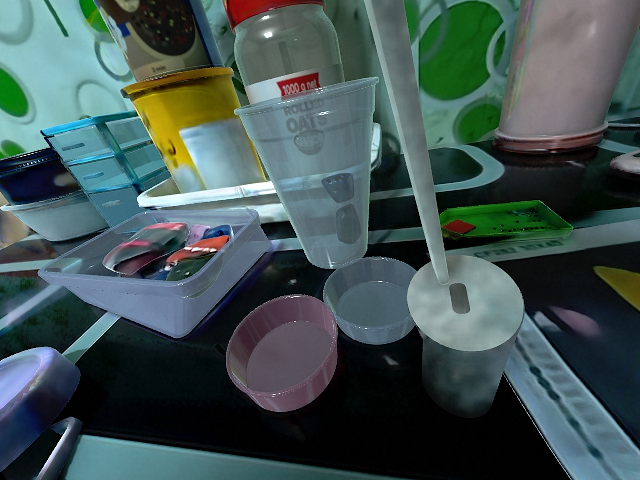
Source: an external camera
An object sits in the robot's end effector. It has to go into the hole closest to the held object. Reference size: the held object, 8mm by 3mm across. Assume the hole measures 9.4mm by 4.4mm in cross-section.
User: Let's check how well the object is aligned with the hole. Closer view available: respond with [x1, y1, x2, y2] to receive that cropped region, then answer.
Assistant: [390, 200, 530, 340]
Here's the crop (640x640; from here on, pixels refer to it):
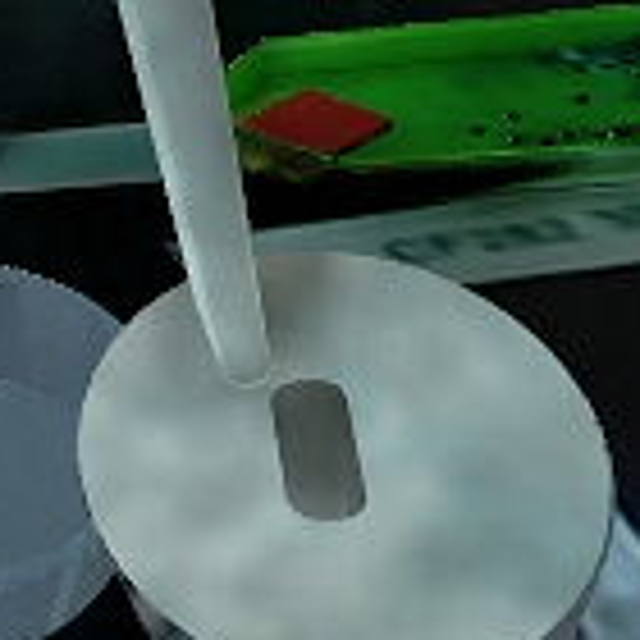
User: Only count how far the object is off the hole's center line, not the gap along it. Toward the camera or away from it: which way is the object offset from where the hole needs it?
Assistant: Away
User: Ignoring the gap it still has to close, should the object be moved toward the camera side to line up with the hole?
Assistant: Yes
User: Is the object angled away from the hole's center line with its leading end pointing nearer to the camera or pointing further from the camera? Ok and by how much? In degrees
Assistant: Further, 3 deg
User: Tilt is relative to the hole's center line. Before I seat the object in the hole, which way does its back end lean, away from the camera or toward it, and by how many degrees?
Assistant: Toward the camera, by 3 degrees.
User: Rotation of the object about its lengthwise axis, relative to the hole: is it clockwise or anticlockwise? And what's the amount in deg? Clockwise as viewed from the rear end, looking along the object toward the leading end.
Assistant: Anticlockwise, 12 deg
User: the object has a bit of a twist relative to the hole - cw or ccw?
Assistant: ccw
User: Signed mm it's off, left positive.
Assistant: 3.8 mm
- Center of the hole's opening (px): [316, 447]
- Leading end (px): [232, 335]
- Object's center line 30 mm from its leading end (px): [178, 81]
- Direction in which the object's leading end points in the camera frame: [0.45, 0.52, 0.73]
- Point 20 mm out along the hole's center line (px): [299, 294]
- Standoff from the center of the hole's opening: 0.4 mm
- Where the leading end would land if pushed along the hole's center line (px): [233, 338]
